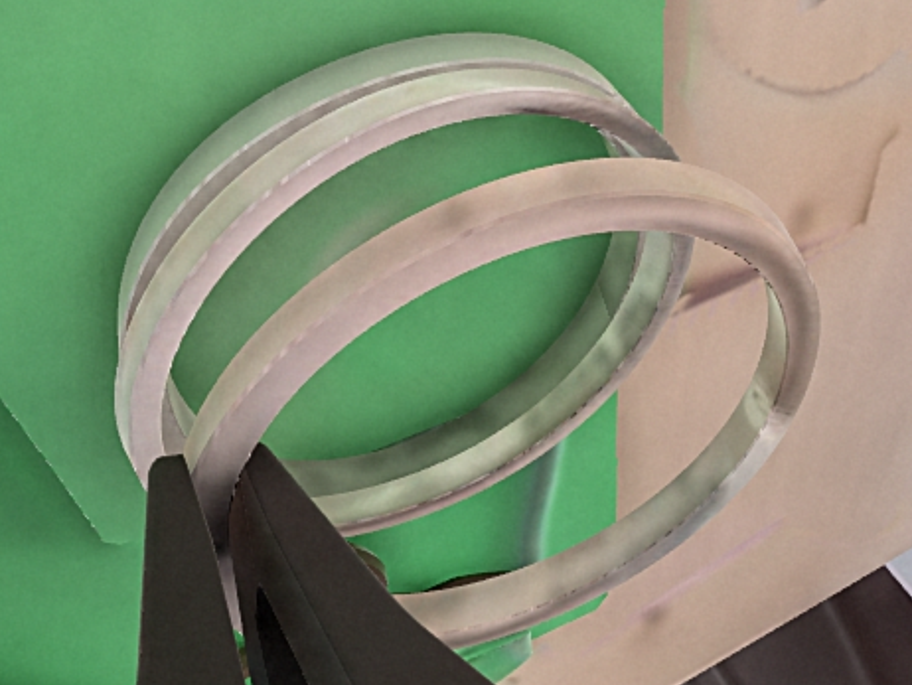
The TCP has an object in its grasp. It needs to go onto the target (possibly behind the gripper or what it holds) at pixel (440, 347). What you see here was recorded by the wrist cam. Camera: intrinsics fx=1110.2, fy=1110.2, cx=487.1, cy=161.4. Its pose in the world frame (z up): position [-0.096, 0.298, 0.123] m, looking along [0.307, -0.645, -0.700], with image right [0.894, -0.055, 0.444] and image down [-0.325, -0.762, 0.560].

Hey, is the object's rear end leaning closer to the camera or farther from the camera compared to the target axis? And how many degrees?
farther, 0.2°
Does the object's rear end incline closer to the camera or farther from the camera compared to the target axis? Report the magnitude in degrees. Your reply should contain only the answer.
farther, 0.2°
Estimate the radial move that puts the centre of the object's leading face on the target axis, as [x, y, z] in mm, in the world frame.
[-3.3, -0.7, 0.0]
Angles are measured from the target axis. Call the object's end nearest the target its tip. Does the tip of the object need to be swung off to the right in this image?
No.
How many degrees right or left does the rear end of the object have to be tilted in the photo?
4.7° right.
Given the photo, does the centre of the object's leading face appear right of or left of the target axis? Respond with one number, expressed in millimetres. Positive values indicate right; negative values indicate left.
3
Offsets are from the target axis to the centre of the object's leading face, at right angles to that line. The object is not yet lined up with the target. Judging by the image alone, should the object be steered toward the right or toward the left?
Toward the left
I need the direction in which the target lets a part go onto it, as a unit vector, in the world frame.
[0.00, 0.00, -1.00]
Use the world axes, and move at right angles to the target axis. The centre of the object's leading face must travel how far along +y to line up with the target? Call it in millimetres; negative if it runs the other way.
-1
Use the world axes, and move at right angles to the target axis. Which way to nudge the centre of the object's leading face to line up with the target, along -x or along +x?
-x
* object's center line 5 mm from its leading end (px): [533, 453]
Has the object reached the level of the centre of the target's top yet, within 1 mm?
no
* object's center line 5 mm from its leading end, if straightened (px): [535, 451]
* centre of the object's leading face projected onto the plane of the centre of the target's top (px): [461, 335]
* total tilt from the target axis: 4.7°
